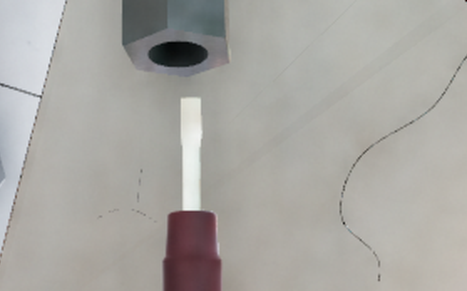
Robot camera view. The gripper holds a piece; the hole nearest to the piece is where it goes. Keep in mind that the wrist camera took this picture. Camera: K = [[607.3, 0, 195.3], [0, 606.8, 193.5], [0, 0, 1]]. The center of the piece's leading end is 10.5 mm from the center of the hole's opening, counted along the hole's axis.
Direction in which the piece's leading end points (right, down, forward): [-0.01, -0.99, 0.13]
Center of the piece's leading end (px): (190, 98)
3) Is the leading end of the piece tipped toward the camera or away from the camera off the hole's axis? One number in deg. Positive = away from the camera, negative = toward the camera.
-5
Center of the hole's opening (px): (178, 54)
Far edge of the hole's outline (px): (178, 67)
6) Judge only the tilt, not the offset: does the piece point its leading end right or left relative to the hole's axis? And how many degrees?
0°
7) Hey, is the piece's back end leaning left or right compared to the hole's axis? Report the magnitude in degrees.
0°
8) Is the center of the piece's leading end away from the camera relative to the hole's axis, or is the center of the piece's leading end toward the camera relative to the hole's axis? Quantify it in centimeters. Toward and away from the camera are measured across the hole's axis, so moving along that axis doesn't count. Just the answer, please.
Toward, 0.32 cm
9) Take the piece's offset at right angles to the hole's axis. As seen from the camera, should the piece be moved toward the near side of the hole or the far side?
far
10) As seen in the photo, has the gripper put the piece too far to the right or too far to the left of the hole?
It has put it too far to the right.
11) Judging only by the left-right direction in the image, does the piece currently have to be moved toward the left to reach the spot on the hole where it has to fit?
Yes
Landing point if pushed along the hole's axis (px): (189, 47)
